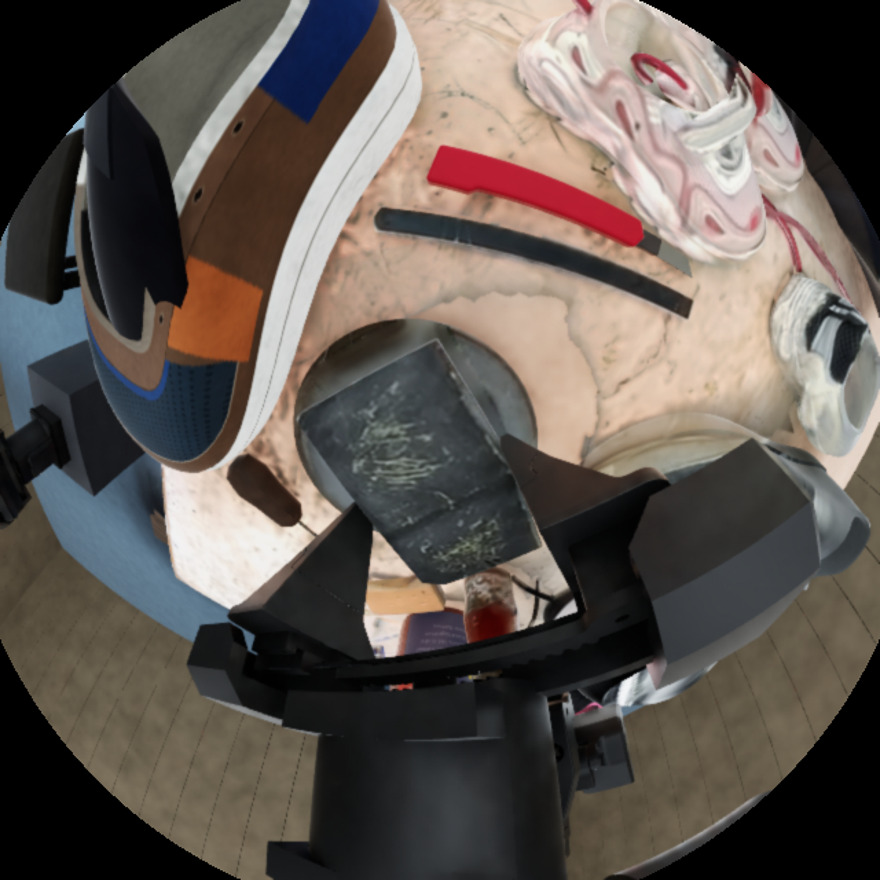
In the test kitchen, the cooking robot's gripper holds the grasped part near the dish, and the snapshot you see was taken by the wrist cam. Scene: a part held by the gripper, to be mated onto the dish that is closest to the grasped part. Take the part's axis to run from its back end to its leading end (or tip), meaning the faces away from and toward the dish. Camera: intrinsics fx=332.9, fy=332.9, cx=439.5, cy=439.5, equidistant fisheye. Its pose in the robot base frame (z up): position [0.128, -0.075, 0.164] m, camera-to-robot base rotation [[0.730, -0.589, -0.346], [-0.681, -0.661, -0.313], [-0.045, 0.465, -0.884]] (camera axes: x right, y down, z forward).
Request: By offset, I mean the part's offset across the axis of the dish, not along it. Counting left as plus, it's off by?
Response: -13 mm
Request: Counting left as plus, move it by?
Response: 13 mm
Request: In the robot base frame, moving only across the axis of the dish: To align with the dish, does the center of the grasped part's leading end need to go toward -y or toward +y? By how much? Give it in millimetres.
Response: 6 mm +y
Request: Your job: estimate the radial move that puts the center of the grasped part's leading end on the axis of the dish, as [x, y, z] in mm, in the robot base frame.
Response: [-13.4, 6.0, 0.0]
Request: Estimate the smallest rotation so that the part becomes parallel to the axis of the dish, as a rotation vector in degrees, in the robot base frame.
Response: [4, -1, 0]
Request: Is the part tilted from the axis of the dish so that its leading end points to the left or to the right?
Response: right
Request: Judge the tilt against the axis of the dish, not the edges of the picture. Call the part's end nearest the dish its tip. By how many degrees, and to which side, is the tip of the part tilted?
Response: 2° to the right
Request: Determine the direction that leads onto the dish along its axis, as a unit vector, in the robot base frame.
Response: [0.00, 0.00, -1.00]
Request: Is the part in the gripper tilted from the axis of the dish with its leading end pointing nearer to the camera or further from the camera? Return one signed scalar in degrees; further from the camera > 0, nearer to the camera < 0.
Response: 3
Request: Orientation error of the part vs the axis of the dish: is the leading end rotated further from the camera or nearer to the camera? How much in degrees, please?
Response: 3 degrees further
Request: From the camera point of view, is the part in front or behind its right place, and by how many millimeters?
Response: In front, 7 mm
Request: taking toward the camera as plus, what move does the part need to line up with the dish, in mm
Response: -7 mm
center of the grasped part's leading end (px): x=432, y=476
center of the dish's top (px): x=410, y=450
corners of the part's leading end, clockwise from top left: x=303, y=409, x=437, y=327, x=546, y=532, x=428, y=575
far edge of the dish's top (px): x=396, y=539
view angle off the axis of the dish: 31 degrees
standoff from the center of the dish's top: 31 mm
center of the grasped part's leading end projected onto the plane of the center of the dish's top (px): x=436, y=443
